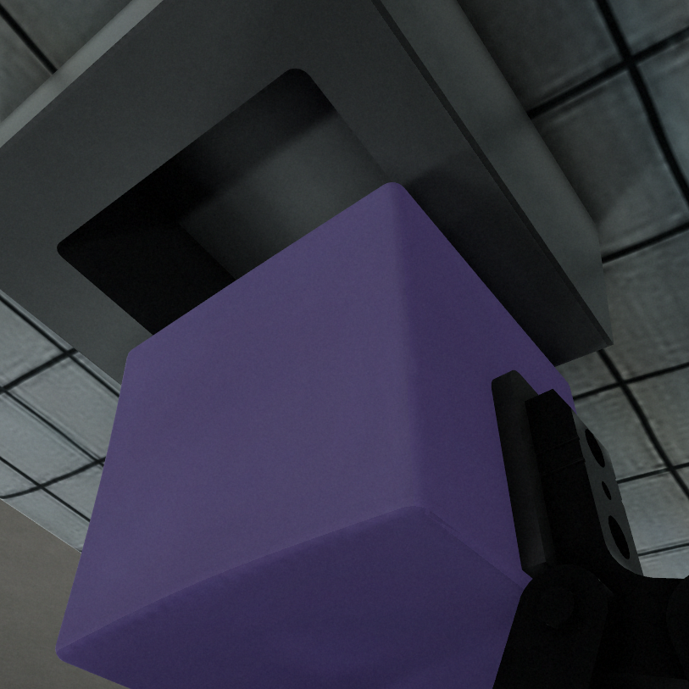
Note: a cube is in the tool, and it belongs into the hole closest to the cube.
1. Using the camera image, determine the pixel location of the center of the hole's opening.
(277, 287)

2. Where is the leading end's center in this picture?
(352, 367)

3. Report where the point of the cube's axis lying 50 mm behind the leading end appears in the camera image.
(357, 575)

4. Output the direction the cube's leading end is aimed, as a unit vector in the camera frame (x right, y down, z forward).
[0.00, -0.75, 0.66]

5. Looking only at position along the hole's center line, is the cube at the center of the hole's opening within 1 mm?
No

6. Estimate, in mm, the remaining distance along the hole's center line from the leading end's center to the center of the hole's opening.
9.7 mm

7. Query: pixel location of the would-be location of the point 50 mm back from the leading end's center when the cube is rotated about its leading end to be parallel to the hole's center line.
(317, 570)

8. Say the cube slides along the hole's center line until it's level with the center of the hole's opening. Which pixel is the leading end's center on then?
(357, 336)

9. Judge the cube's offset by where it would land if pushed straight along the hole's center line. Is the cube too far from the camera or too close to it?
Too far from the camera, by 9.1 mm.

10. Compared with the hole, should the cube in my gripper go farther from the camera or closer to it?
It should go closer to the camera.

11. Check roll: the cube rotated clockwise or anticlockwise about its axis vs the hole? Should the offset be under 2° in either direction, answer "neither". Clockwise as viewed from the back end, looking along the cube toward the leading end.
neither

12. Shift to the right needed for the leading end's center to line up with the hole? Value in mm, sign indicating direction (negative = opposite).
-19.7

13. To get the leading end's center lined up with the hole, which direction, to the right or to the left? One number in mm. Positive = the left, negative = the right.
+19.7

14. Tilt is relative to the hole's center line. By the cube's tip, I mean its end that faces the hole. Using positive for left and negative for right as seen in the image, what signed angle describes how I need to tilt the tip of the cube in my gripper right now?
-8°

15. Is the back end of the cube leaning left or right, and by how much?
Right, 8°

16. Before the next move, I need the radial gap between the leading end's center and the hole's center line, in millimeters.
21.7 mm
